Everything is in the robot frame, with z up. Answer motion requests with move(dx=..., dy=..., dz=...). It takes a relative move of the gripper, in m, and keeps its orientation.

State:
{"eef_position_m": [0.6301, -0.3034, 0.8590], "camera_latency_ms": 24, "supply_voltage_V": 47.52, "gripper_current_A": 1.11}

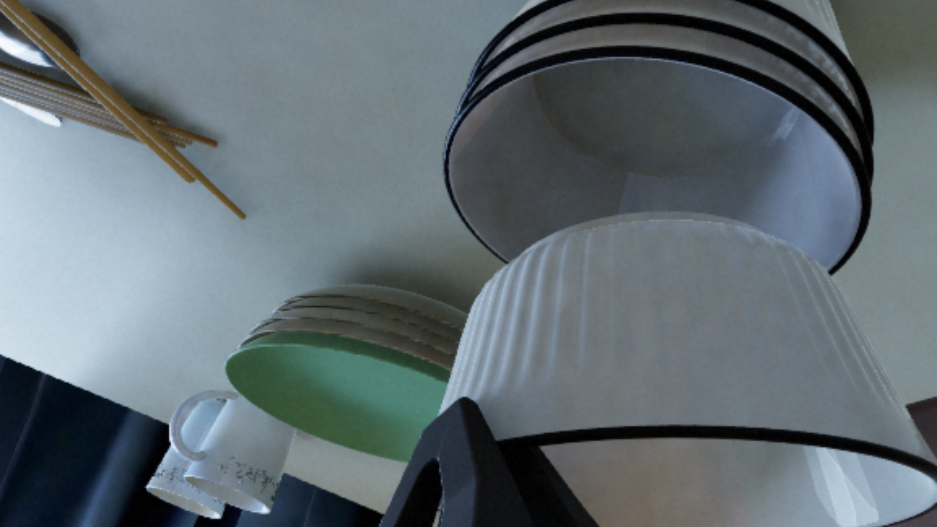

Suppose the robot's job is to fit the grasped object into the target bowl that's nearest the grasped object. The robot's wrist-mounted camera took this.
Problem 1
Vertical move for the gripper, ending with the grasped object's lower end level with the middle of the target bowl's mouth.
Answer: move(dx=0.0000, dy=0.0000, dz=-0.0220)
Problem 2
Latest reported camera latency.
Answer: 24 ms
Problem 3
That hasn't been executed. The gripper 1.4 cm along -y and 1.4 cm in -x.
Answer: move(dx=-0.0140, dy=-0.0140, dz=0.0000)
